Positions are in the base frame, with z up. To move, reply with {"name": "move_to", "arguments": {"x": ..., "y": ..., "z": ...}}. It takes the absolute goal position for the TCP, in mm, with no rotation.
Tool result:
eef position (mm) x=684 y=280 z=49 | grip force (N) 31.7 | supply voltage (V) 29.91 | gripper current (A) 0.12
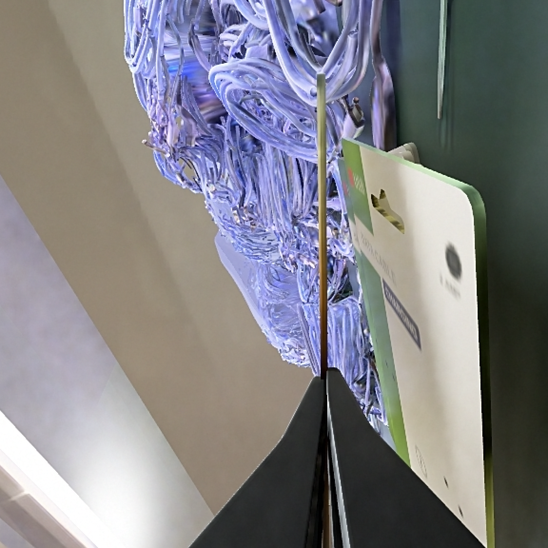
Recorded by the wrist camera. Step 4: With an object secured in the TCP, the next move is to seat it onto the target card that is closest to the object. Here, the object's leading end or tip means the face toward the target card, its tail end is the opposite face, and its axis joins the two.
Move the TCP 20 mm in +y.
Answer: {"name": "move_to", "arguments": {"x": 684, "y": 300, "z": 49}}
